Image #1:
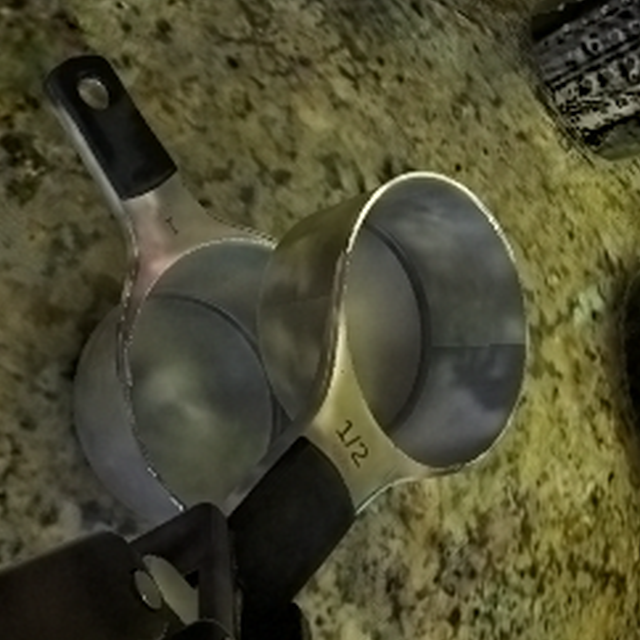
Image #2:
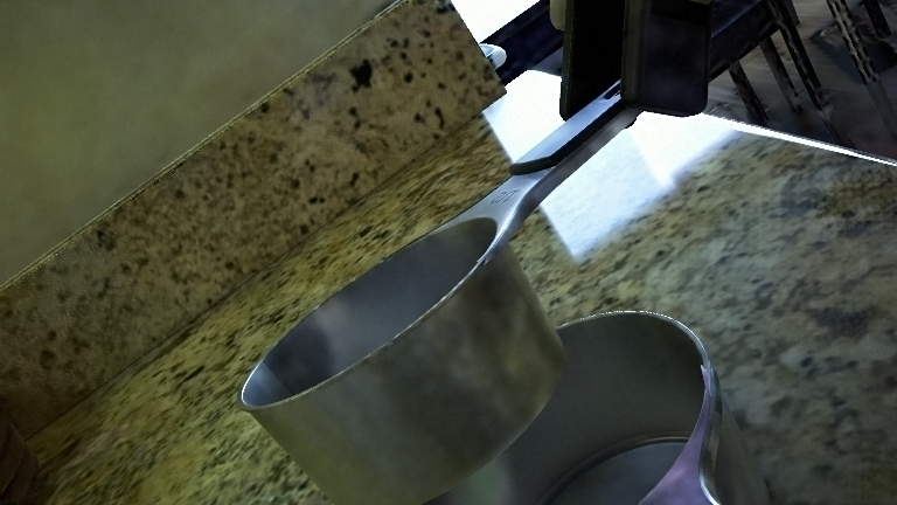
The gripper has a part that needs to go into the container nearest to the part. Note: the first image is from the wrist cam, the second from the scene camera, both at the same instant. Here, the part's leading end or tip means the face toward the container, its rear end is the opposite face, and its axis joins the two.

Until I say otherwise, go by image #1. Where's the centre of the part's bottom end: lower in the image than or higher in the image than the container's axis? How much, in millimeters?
Higher, 8.6 mm
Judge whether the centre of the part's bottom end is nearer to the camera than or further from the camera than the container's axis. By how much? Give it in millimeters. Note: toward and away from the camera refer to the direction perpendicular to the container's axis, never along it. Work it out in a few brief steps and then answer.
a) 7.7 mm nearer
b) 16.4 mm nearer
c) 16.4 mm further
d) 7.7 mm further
Image #1: leading end at (348, 329), container at (264, 385)
Image #2: leading end at (450, 421), container at (547, 427)
Let g be the gap along the axis, d the offset away from image #1's camera, and s the offset downward in image #1
s ≈ -8.6 mm
In image #1 it looks 25.6 mm out along the axis: 0.61 g + 0.79 d + 0.03 s = 25.6
In image #2 it looks 14.3 mm out along the axis: 0.83 g + 0.09 d + 0.55 s = 14.3
Solving: g = 21.1 mm, d = 16.4 mm
Answer: c
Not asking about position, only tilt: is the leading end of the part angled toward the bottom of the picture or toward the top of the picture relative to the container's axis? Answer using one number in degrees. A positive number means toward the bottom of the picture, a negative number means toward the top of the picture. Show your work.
Leading end at (348, 329)
30 mm back along its center line: (434, 322)
If it were straight, that would be at (430, 305)
The difference has a component of 17.6 px toward the bottom of the picture
At about 4.21 px/mm, that's 17.6 / 4.21 = 4.2 mm
Its rear end leans asin(4.2 / 30) = 8° that way, so its leading end points toward the top of the picture
Answer: -8
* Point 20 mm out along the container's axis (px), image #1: (310, 374)
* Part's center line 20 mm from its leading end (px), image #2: (403, 355)
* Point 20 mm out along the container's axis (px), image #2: (506, 371)
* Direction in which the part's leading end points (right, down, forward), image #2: [0.54, 0.81, 0.23]
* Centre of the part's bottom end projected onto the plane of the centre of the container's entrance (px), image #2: (496, 481)
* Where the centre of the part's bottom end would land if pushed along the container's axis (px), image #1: (299, 344)
